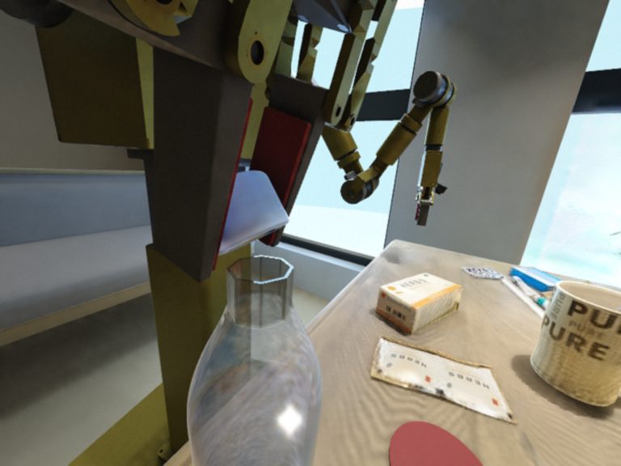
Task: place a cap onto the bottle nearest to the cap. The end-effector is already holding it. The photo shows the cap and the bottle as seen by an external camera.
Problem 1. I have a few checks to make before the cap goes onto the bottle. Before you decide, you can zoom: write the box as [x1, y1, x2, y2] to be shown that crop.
[180, 170, 340, 330]
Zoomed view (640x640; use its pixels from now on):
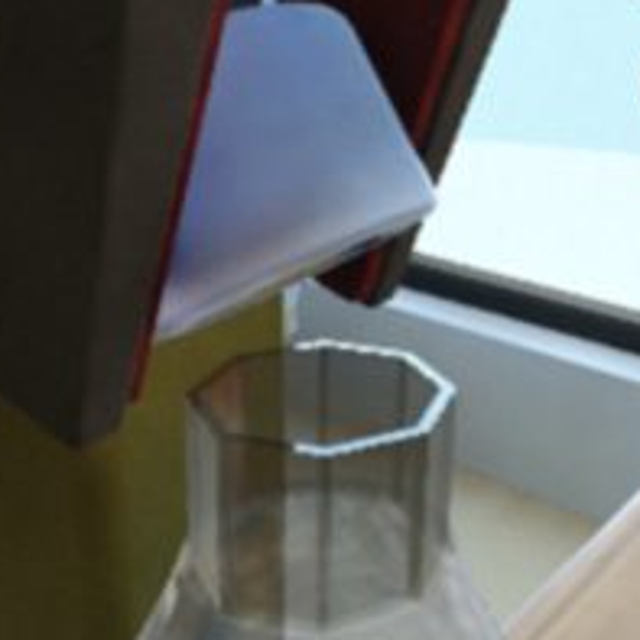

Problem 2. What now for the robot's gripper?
Tilt the cap's rear end 26 degrees right and 20 degrees to the near side, pivoting on its lower end. Move the cap 2.8 mm right and 1.8 mm to the near side. Then guide it straight on.

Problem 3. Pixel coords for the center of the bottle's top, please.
(324, 390)

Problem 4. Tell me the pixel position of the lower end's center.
(297, 278)

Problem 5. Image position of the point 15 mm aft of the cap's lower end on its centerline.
(230, 140)

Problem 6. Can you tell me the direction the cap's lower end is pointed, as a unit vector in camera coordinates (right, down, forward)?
[0.43, 0.90, 0.03]

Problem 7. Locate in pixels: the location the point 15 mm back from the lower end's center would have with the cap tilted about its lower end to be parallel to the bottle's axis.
(299, 126)

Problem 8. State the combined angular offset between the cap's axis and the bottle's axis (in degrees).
33 degrees
